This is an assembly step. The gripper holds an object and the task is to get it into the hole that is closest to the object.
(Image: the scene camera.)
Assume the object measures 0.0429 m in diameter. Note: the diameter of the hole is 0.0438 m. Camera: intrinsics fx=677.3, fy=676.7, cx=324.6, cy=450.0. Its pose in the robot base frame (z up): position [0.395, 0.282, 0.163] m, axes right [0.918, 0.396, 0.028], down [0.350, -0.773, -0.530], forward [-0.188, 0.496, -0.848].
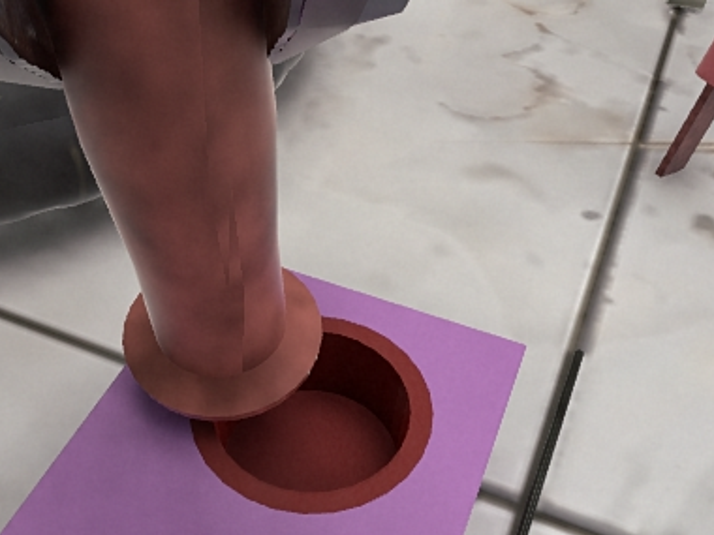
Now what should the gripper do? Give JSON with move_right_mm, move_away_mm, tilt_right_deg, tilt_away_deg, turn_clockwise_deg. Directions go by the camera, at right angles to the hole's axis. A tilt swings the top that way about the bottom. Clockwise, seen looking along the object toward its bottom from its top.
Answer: {"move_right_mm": 18.3, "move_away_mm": -13.9, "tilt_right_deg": 2, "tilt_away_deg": 6, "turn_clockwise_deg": 0}
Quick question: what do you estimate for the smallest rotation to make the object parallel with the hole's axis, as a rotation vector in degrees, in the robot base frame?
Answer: [-6, -1, 0]
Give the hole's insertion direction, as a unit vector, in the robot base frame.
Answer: [0.00, 0.00, -1.00]
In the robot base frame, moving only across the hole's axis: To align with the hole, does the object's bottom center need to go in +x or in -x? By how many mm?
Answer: +x, 22.7 mm
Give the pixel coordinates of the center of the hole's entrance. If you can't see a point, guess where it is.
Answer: (312, 405)
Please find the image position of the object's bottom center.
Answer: (224, 337)
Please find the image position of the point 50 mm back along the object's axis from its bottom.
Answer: (184, 147)
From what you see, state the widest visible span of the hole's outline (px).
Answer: 198 px
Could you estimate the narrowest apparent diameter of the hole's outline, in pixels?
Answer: 161 px
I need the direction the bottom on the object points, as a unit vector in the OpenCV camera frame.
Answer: [-0.01, 0.44, 0.90]
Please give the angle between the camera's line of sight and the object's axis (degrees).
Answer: 36.1 degrees
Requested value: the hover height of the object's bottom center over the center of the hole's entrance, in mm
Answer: 8.2 mm
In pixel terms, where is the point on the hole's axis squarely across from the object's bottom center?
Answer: (312, 382)
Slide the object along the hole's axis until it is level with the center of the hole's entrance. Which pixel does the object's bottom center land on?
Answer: (227, 361)
